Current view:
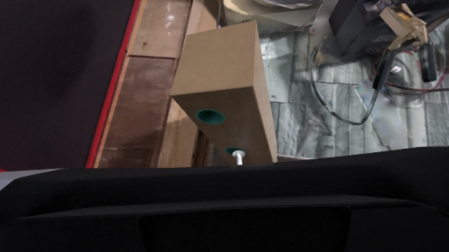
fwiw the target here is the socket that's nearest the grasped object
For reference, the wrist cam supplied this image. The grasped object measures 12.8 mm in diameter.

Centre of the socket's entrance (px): (234, 151)
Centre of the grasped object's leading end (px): (238, 153)
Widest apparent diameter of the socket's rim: 18 px
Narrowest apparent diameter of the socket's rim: 6 px
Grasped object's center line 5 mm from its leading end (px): (239, 159)
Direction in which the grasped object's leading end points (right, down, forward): [-0.02, -0.81, 0.58]
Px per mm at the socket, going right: 1.2
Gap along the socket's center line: 0.2 cm
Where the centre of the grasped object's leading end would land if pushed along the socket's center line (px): (238, 151)
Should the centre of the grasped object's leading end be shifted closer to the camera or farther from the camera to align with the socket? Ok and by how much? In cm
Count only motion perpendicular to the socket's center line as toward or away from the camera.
Unclear from this view: somewhere between 0.2 cm closer and 0.8 cm farther. A closer look or another angle would help.
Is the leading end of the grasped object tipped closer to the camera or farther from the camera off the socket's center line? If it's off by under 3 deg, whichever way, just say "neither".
Farther
